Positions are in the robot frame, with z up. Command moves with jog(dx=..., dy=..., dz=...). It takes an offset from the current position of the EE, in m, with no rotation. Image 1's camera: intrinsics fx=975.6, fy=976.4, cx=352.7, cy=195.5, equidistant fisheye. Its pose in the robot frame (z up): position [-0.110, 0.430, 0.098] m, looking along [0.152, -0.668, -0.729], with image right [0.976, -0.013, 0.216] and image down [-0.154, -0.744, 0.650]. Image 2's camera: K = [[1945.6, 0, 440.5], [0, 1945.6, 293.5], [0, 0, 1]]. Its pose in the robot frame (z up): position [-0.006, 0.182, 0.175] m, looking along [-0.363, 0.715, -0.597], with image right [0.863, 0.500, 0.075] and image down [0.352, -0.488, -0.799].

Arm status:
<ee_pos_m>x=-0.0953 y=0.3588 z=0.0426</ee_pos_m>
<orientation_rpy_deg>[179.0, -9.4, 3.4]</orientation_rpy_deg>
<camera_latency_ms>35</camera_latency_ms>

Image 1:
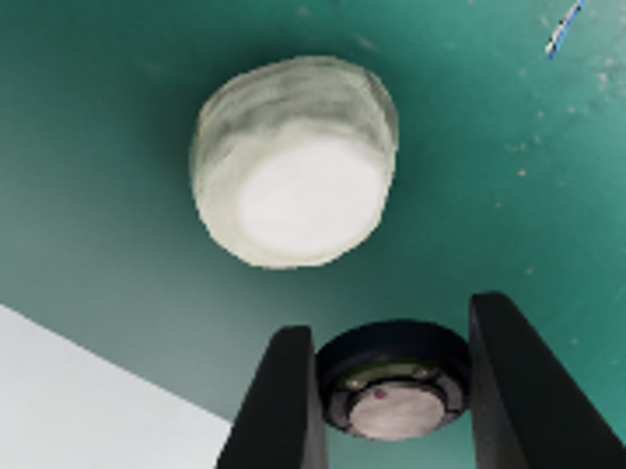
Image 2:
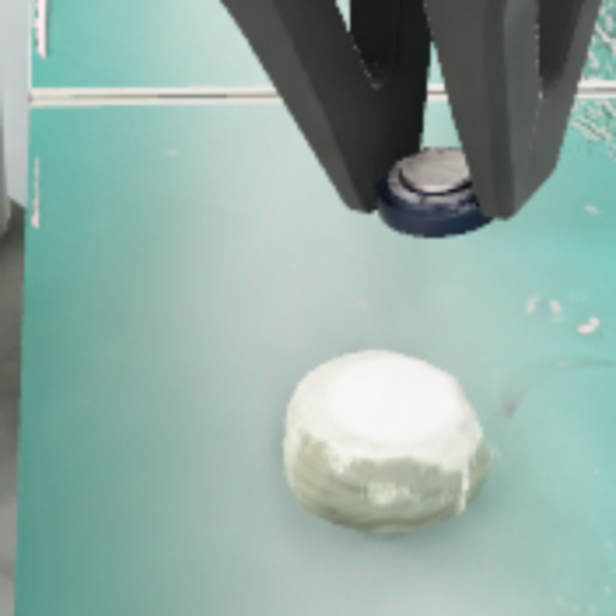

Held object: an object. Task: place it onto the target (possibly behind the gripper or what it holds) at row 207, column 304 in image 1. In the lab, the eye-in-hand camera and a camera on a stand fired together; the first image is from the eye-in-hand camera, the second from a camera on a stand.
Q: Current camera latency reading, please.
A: 35 ms
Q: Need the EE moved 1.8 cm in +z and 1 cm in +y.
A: jog(dx=0.0000, dy=0.0100, dz=0.0180)
